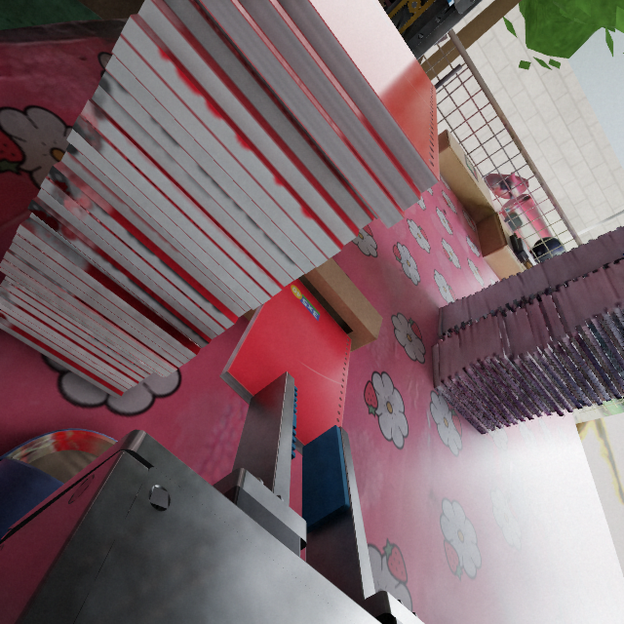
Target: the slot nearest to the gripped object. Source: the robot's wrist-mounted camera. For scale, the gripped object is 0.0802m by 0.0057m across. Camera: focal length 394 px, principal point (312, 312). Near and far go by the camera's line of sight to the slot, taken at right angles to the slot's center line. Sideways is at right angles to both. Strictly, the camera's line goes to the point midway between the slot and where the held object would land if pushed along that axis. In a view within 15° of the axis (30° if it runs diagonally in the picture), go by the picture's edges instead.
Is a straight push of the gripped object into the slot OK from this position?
Not yet. Tilt the gripped object's back end 5° left and 9° to the far side, pivoting on its leading end. Move the gripped object 5.0 mm left and 5.1 mm to the near side. Then slide it straight in.
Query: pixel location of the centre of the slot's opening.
(314, 295)
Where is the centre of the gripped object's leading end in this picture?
(316, 305)
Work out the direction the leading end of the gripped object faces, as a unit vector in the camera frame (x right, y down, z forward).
[0.15, -0.48, 0.86]
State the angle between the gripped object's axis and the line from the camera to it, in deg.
29
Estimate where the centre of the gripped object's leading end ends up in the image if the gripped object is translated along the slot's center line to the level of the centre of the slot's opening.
(318, 302)
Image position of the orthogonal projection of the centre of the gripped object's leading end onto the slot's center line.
(313, 297)
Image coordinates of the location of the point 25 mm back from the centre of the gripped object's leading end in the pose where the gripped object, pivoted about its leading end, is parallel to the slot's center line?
(307, 324)
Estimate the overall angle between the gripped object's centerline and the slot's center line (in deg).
10
